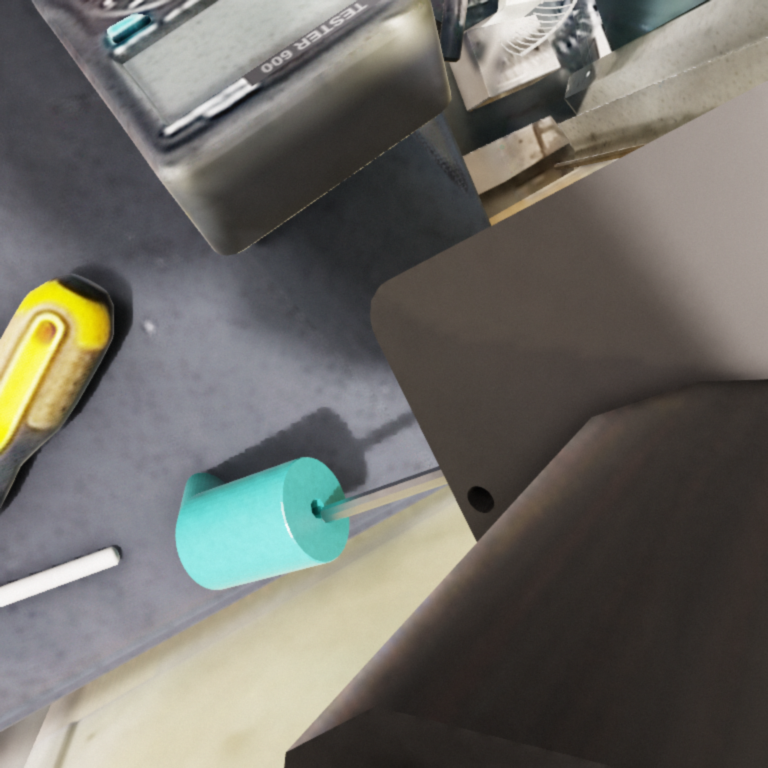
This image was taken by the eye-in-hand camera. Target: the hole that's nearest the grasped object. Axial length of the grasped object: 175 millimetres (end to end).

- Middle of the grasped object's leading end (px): [323, 515]
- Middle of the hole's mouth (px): [317, 508]
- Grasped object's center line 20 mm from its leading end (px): [380, 496]
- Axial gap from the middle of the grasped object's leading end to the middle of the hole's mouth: 0 mm
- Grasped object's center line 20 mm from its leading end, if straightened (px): [379, 499]
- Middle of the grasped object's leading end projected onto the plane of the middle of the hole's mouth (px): [323, 515]
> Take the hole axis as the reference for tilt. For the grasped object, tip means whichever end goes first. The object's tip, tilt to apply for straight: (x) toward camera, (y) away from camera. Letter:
y
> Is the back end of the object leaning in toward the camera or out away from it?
away
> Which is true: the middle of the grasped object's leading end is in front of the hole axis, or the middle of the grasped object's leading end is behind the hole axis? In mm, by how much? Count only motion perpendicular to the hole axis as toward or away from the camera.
Behind, 2 mm
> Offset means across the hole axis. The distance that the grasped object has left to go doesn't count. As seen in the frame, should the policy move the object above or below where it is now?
Above
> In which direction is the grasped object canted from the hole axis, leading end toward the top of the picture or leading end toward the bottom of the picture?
Down
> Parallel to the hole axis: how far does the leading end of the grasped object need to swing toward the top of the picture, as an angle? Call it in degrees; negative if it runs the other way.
2
